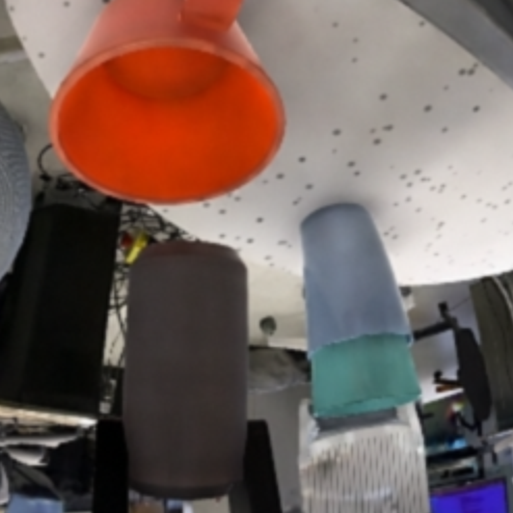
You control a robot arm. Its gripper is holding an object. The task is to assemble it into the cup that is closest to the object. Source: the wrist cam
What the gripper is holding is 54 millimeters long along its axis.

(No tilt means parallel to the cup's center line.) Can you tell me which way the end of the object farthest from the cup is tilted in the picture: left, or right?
Left
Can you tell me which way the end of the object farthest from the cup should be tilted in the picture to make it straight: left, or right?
Right
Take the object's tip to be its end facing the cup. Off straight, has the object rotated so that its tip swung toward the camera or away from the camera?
Toward the camera
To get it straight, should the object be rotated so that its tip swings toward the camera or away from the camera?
Away from the camera
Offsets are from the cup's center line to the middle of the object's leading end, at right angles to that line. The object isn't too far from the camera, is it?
Yes, it is.
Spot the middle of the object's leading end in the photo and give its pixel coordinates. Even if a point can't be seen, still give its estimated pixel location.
(188, 255)
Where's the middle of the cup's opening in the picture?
(167, 137)
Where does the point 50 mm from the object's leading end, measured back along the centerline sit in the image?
(183, 471)
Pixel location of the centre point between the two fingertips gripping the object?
(180, 431)
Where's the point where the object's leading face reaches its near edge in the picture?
(188, 239)
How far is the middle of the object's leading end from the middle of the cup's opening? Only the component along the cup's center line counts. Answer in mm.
25.8 mm
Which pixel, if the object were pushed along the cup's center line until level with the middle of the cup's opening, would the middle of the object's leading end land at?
(184, 170)
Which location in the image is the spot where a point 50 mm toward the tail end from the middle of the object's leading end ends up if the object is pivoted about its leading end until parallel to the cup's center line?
(194, 476)
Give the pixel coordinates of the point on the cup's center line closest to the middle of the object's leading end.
(168, 226)
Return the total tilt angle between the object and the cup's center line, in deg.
14 degrees
